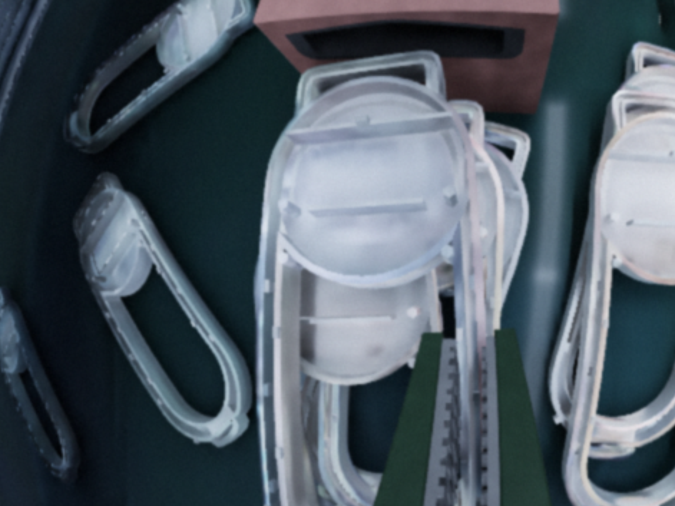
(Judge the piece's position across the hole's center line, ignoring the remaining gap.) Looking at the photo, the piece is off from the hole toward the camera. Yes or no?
No

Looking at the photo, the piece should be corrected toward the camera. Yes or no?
Yes

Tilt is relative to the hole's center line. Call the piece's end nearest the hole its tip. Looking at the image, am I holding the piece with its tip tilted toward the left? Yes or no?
Yes

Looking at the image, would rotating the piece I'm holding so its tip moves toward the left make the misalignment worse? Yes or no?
Yes

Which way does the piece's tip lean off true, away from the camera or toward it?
Away

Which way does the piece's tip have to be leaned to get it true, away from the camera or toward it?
Toward

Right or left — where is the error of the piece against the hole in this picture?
Left

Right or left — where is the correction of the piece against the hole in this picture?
Right

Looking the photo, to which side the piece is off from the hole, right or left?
Left
